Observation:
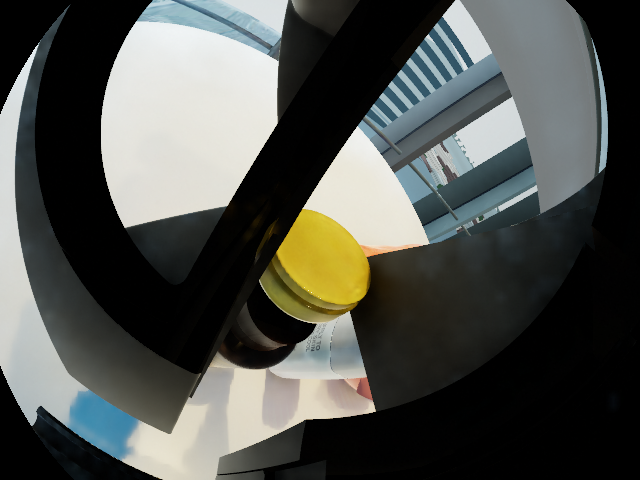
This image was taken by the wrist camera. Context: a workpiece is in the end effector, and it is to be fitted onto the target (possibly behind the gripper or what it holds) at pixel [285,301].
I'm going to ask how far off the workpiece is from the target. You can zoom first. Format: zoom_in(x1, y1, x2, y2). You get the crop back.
zoom_in(190, 200, 380, 390)
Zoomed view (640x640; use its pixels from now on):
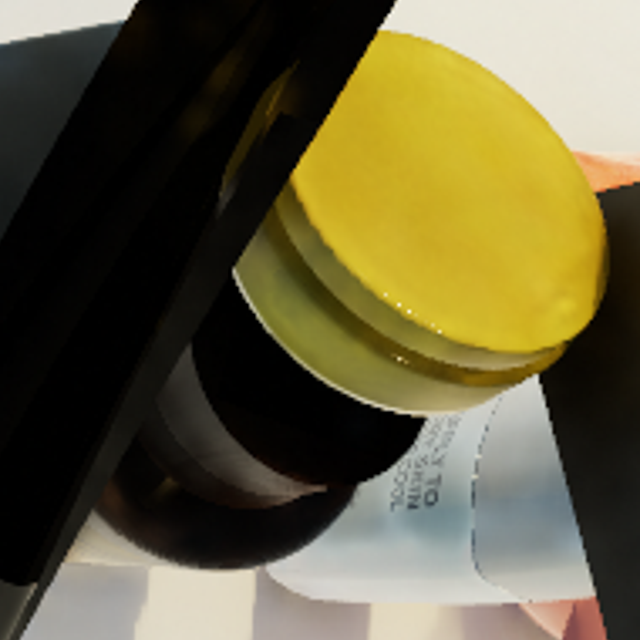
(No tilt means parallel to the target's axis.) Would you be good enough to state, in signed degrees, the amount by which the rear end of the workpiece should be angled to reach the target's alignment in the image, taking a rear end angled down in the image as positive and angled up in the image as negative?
+12°
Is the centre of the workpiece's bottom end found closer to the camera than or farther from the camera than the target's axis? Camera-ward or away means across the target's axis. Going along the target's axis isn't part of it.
Farther
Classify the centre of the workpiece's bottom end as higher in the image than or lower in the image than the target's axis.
Higher
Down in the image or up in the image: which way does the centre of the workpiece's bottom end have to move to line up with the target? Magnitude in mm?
6.1 mm down
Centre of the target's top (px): (322, 342)
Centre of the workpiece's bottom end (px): (392, 244)
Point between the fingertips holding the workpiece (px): (405, 154)
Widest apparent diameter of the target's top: 291 px
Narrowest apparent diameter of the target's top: 232 px
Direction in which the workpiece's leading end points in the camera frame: [-0.53, 0.60, 0.60]
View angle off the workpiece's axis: 45°
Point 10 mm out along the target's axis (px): (377, 317)
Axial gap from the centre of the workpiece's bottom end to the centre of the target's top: 7.3 mm
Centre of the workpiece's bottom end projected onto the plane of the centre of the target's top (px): (354, 265)
